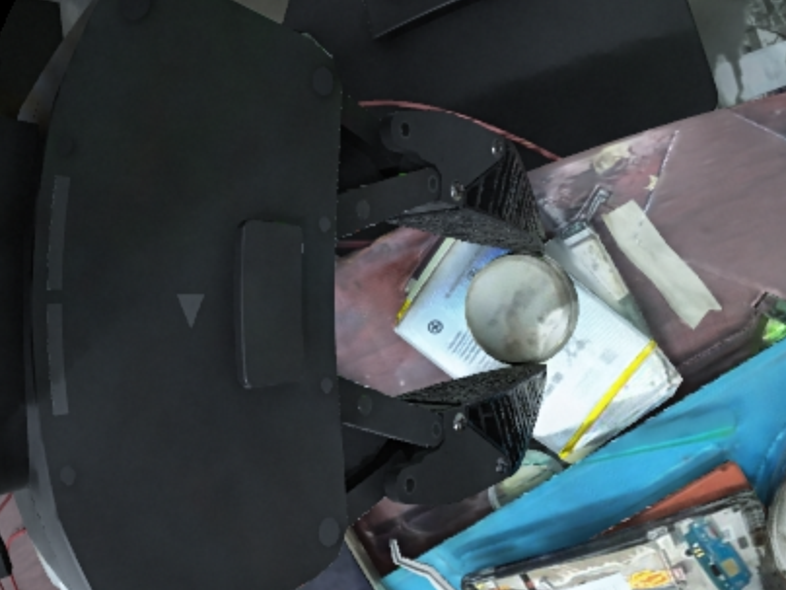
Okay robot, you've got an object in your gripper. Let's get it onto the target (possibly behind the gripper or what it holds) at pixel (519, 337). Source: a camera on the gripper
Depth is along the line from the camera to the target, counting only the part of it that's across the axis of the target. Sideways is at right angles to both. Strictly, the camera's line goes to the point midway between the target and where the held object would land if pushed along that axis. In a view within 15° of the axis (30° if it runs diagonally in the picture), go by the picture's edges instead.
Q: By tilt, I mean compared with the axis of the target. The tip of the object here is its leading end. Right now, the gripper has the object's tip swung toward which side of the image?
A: Right

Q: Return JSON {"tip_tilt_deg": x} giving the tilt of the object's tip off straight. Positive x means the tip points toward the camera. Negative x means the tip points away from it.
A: {"tip_tilt_deg": -12}

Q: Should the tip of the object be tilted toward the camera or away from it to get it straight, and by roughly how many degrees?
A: Toward the camera, 12°

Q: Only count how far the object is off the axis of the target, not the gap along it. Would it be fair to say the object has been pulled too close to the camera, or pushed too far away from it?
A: pulled
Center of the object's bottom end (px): [524, 308]
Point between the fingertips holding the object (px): [536, 307]

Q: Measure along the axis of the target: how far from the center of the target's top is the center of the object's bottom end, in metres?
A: Can't tell exactly from this far: about 0.0020 to 0.0260 m. A closer look would settle it.
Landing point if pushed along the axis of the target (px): [529, 300]
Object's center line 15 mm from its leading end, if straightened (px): [519, 318]
